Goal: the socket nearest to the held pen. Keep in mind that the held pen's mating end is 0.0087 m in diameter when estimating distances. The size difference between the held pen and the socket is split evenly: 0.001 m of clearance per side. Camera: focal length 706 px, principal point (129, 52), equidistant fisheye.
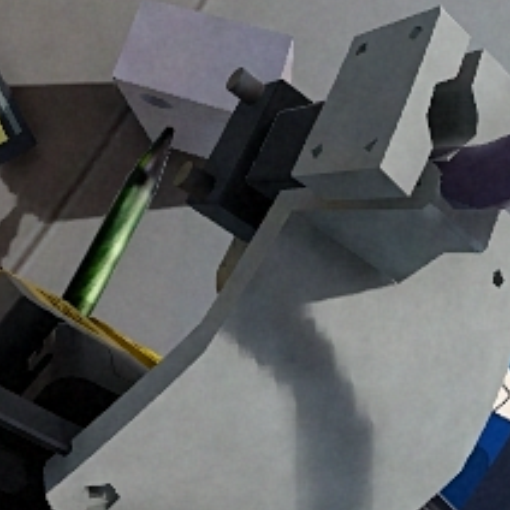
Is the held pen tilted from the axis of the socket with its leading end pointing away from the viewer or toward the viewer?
Away
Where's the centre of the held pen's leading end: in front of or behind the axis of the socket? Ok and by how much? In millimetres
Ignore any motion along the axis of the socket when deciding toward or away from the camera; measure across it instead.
Unclear from this view: somewhere between 13.0 mm in front and 0.0 mm. I'd look again from closer, or from another side.
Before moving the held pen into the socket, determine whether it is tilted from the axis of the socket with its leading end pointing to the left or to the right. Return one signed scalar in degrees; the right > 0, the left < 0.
7
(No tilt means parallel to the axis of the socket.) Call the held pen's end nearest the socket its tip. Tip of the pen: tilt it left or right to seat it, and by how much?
Left by 7°
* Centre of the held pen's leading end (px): (171, 126)
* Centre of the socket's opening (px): (155, 101)
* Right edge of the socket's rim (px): (172, 107)
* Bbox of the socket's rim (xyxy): [139, 94, 172, 108]
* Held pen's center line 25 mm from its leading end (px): (135, 196)
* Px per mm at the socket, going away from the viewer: 0.8
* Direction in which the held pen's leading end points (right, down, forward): [0.45, -0.78, 0.44]
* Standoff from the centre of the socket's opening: 6.4 mm
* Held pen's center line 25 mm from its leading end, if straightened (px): (143, 203)
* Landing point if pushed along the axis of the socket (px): (178, 107)
